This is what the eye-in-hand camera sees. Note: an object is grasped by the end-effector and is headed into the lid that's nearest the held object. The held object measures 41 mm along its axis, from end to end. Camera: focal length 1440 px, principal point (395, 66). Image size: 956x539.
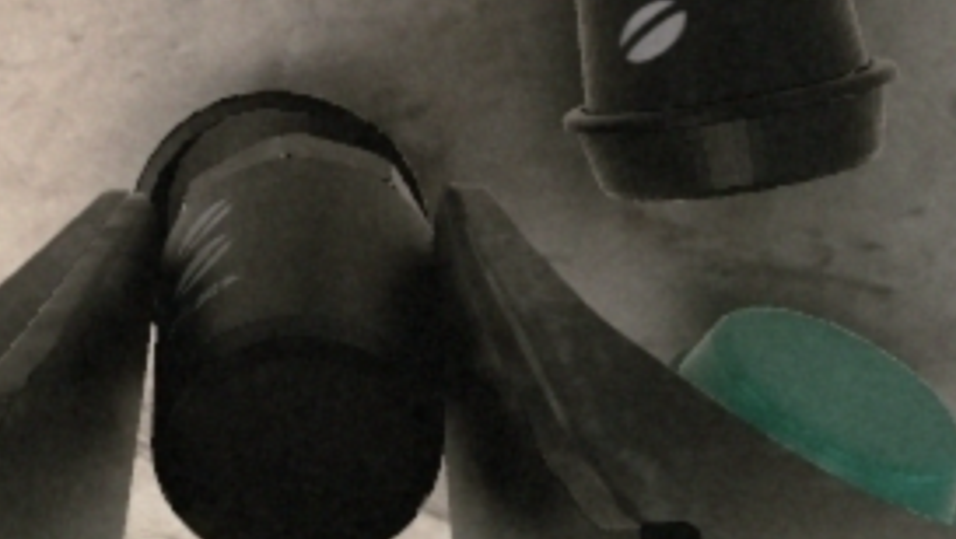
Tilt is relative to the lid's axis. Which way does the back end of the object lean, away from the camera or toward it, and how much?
Away from the camera, 3 degrees.

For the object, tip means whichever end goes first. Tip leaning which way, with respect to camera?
Toward the camera.

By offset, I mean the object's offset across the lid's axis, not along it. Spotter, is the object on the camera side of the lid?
Yes

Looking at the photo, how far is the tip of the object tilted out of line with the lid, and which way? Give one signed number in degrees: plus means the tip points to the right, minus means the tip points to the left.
-6°

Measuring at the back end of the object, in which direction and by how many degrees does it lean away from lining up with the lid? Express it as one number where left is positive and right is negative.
-6°

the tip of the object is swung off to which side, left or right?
left

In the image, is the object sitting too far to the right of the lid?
Yes
